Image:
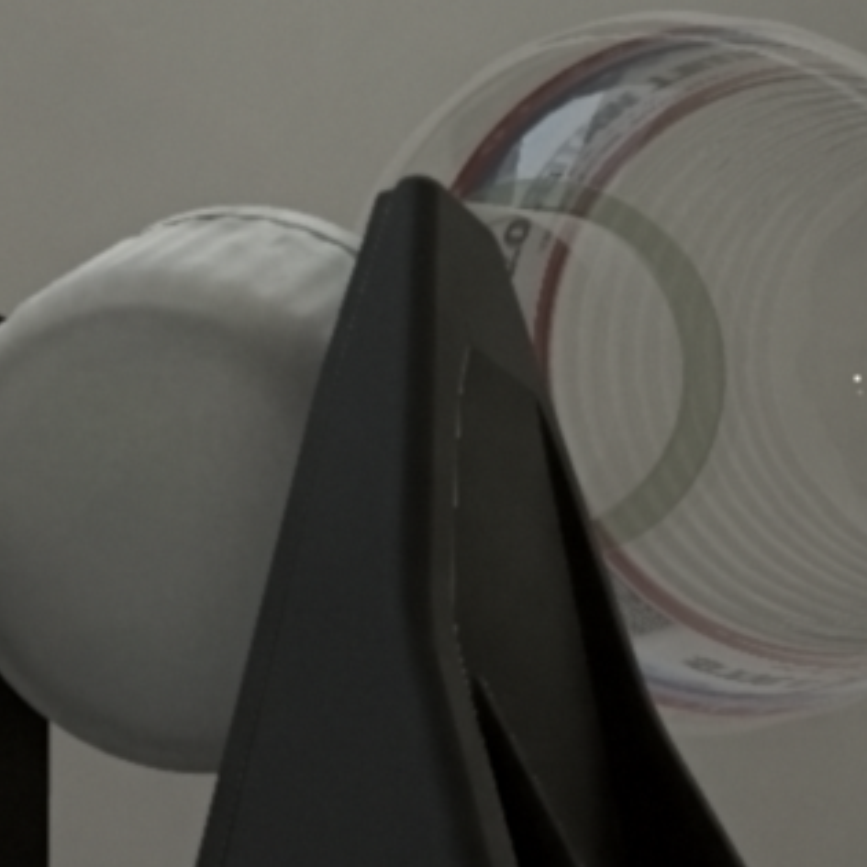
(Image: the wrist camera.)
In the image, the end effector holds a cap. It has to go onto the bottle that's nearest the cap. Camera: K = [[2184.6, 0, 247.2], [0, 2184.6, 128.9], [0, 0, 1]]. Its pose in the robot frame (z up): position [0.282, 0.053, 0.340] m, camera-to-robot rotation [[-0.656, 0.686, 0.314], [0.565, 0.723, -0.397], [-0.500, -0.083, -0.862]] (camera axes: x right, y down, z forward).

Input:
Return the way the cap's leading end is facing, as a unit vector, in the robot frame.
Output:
[-0.02, -0.30, -0.95]
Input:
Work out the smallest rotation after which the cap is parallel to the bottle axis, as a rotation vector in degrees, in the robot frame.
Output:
[18, -1, 0]
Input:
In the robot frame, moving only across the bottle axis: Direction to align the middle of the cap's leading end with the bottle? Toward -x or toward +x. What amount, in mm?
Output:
1 mm -x
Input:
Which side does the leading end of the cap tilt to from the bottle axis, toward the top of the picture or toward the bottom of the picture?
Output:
Up
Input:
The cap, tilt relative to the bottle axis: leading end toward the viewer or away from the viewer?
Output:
Away
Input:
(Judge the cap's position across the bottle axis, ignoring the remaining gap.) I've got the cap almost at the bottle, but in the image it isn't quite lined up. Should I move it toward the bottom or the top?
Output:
top
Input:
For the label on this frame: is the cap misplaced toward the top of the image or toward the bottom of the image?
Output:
Bottom
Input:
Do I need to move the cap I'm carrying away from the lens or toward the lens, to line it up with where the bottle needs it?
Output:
I need to move it away from the lens.
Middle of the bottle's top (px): (533, 369)
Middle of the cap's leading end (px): (255, 446)
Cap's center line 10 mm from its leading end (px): (197, 500)
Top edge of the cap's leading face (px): (220, 206)
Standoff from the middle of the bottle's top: 47 mm
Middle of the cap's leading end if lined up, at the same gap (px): (223, 378)
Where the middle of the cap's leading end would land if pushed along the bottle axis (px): (561, 420)
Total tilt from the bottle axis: 18°
